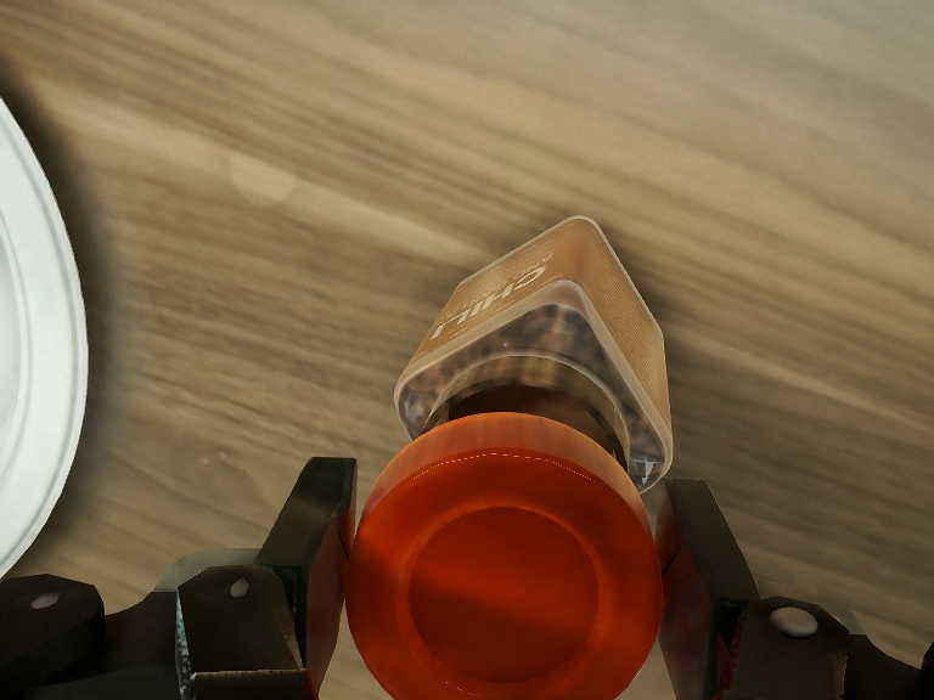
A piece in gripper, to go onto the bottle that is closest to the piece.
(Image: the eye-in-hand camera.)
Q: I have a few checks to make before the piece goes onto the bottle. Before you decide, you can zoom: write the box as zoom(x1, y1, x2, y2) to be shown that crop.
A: zoom(230, 210, 720, 700)
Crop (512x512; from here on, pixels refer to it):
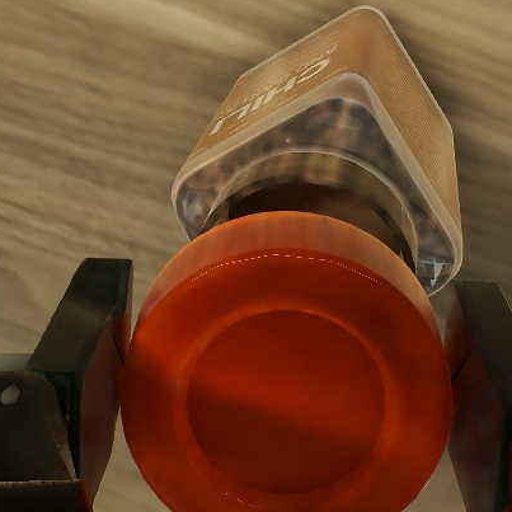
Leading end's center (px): (286, 358)
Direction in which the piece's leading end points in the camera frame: [0.04, -0.22, 0.97]
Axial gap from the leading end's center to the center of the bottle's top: 22.8 mm
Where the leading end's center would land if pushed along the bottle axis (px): (301, 291)
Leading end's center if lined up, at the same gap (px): (285, 347)
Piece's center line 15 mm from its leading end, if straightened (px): (272, 413)
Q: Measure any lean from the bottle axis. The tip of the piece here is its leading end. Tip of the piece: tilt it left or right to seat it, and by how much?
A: Right by 5°
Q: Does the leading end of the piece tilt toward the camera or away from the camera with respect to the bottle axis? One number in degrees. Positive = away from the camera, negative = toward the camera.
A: 6
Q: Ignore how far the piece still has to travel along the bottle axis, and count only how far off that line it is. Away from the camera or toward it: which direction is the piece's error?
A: Away from the camera.
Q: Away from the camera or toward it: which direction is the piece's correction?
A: Toward the camera.
